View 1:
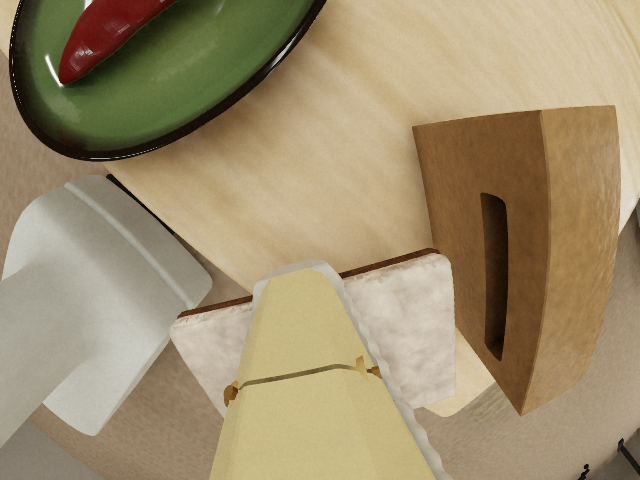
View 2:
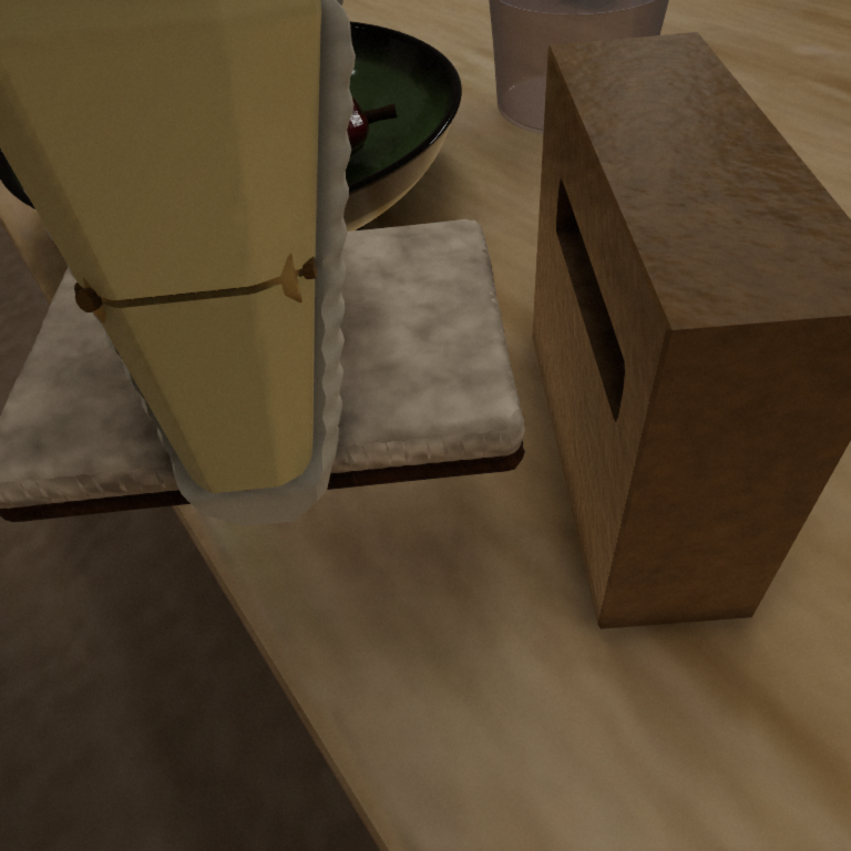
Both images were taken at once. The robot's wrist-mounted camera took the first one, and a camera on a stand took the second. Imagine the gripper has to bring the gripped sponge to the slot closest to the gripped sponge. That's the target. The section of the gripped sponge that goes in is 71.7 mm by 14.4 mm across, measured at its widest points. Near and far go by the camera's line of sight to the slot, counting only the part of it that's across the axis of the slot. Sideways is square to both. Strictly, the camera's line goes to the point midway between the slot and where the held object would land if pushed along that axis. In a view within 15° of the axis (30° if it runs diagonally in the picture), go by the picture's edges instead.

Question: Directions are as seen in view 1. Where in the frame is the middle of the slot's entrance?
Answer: (496, 286)
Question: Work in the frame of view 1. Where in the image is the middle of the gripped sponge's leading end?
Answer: (453, 329)
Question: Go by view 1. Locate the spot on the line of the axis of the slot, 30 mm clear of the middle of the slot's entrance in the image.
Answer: (428, 310)
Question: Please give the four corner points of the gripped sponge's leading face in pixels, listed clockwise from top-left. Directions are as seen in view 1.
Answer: (439, 246), (454, 259), (459, 393), (449, 374)
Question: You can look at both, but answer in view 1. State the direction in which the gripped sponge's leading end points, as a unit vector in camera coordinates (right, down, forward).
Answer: [0.96, -0.27, -0.06]
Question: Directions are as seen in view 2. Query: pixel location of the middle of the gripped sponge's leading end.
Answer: (504, 328)
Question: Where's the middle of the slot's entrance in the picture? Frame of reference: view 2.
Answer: (584, 286)
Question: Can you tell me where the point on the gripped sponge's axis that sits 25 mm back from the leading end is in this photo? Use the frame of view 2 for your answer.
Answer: (392, 340)
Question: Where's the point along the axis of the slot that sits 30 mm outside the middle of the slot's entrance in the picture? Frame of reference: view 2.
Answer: (456, 296)
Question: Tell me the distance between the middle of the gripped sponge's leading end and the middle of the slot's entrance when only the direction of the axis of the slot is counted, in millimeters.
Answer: 20.5 mm
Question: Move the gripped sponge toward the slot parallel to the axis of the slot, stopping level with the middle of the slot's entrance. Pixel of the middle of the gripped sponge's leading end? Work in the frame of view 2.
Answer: (596, 320)
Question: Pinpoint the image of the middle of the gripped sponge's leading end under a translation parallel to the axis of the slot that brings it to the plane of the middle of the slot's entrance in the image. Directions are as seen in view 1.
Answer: (495, 313)
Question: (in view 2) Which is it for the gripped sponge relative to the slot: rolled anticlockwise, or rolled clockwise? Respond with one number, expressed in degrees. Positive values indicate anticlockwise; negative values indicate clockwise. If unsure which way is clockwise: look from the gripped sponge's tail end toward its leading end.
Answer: -0.2
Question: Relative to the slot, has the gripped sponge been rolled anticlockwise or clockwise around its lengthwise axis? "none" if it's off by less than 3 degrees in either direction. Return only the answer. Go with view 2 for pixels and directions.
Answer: none
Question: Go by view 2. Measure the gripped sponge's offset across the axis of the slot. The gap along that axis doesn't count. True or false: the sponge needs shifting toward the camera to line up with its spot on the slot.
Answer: False
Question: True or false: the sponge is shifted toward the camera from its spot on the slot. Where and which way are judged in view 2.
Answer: True
